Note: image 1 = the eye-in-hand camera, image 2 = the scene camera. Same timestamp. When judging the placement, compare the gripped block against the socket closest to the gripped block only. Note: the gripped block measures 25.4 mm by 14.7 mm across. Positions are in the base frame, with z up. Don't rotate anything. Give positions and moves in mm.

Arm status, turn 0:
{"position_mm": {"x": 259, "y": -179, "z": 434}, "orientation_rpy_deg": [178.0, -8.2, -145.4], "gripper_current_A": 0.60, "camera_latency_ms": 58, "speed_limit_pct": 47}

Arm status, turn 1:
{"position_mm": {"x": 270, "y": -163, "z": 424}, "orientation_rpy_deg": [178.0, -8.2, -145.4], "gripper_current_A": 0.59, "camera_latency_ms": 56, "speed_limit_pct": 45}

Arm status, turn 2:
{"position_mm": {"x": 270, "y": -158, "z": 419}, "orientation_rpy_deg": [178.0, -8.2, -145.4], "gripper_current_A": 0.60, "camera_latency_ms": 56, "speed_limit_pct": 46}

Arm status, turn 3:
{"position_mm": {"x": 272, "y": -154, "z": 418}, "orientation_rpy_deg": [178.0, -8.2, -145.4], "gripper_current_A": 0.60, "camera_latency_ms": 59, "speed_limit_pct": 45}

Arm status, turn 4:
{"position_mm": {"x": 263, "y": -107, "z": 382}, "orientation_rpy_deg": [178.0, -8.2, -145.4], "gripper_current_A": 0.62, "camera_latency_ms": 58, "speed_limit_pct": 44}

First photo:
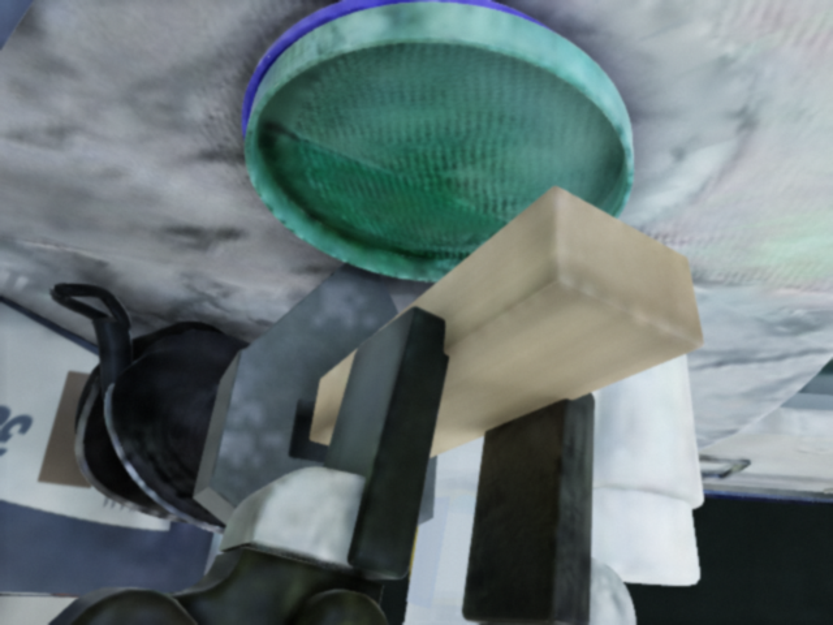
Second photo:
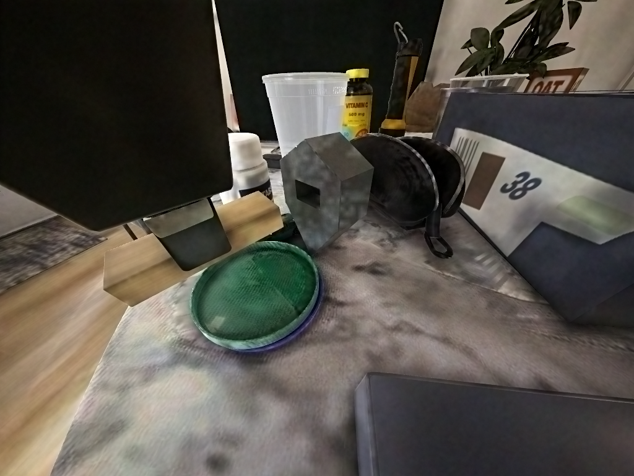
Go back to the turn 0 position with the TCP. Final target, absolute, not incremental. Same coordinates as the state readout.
{"x": 259, "y": -179, "z": 434}
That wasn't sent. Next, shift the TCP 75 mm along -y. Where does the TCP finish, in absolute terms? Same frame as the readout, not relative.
{"x": 263, "y": -182, "z": 382}
